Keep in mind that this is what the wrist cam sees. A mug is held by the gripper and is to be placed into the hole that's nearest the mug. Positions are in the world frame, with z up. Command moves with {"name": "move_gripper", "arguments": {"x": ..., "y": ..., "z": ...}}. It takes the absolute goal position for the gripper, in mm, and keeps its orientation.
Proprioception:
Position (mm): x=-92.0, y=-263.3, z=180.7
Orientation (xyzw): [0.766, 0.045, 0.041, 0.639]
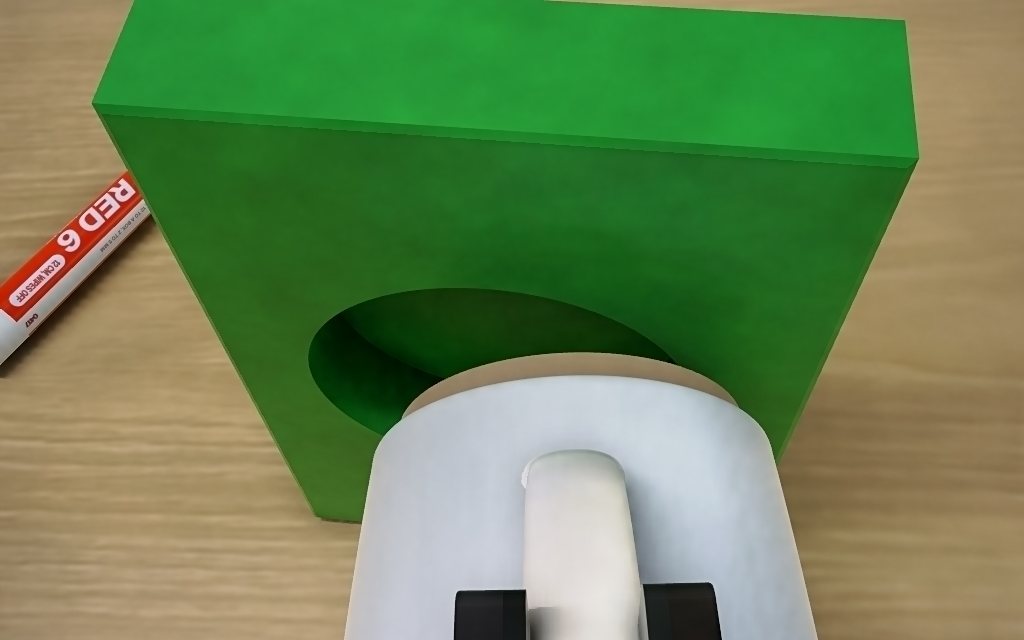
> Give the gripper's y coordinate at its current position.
-263.3

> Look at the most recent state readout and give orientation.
[0.766, 0.045, 0.041, 0.639]
